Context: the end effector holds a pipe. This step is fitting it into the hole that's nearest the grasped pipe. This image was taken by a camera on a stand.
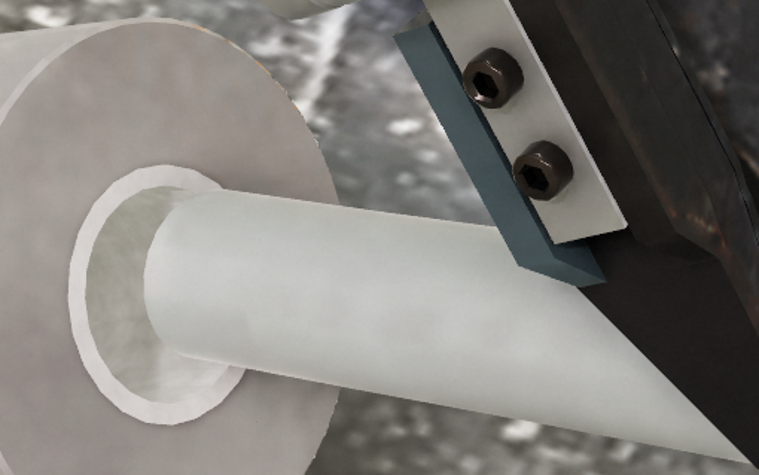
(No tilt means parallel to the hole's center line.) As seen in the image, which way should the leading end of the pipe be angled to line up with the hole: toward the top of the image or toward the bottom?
bottom

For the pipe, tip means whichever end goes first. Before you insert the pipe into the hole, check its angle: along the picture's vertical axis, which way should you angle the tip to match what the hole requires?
Down

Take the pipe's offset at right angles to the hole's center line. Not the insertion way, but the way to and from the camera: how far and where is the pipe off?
1.9 mm too far from the camera

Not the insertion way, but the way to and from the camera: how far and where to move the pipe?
1.9 mm closer to the camera

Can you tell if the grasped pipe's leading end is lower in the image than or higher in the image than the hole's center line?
higher

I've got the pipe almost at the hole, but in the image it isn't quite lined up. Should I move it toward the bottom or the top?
bottom

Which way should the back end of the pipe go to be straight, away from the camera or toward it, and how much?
Toward the camera, 5.3 degrees.

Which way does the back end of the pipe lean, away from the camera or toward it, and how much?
Away from the camera, 5.3 degrees.

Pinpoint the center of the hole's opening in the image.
(169,293)

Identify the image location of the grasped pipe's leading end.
(203,271)

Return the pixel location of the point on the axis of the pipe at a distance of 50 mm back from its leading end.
(555,328)

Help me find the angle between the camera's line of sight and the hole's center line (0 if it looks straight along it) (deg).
44.0°

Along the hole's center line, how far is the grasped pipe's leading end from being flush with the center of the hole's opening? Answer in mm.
3.9 mm

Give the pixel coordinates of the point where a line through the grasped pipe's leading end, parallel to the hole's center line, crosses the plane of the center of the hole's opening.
(180,272)
